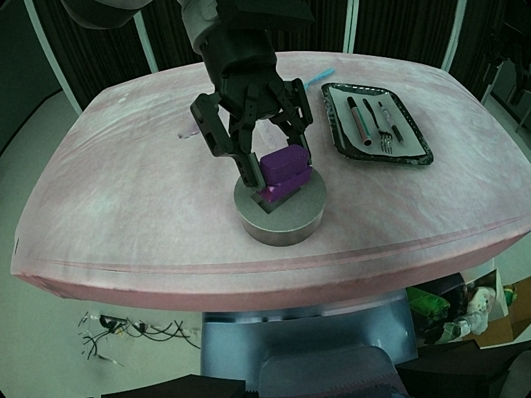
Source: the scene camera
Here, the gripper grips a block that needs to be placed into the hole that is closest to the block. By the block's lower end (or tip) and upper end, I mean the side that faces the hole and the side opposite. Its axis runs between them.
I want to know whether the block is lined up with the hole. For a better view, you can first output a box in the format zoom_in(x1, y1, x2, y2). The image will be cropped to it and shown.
zoom_in(240, 130, 350, 240)
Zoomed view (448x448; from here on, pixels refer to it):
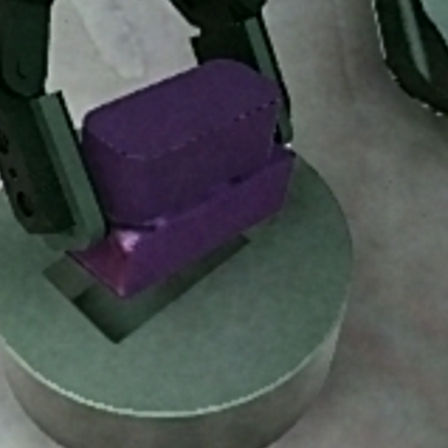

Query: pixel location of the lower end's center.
(170, 220)

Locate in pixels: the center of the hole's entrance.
(163, 243)

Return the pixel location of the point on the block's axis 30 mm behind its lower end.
(183, 130)

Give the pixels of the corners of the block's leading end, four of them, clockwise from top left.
(45, 236), (208, 154), (286, 207), (124, 302)

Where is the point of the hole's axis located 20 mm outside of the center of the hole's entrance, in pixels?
(162, 198)

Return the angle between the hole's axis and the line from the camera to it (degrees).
37°

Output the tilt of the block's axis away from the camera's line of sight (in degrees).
51°

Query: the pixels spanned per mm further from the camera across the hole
2.8

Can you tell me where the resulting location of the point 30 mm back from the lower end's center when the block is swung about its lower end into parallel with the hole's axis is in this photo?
(169, 146)

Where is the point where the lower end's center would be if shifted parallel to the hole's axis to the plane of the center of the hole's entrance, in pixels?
(171, 245)

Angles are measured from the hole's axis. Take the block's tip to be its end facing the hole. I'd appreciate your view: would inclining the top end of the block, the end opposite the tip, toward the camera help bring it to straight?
Yes

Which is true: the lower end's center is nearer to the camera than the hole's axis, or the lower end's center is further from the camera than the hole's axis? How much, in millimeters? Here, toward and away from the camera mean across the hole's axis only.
nearer, 1 mm

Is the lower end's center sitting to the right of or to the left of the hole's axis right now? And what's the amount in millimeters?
right, 2 mm

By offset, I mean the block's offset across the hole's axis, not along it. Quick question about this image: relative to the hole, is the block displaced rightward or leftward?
It's displaced rightward.

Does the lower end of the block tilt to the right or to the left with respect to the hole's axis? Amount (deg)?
left, 7°

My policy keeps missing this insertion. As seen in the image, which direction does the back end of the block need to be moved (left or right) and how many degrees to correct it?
Left, 7 degrees

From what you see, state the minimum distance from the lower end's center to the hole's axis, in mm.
2 mm

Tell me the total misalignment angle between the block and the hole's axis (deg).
14°
